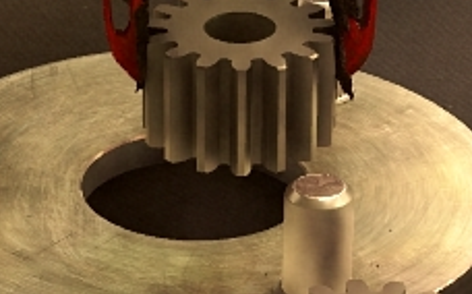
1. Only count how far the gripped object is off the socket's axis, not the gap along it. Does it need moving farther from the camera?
Yes.
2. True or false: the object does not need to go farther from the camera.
False
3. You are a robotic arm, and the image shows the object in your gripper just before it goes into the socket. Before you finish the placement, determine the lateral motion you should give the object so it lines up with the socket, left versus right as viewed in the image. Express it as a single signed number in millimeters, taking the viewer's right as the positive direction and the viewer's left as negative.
-9.4 mm
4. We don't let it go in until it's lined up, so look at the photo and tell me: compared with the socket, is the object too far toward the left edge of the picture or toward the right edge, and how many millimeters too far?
Toward the right edge, 9.4 mm
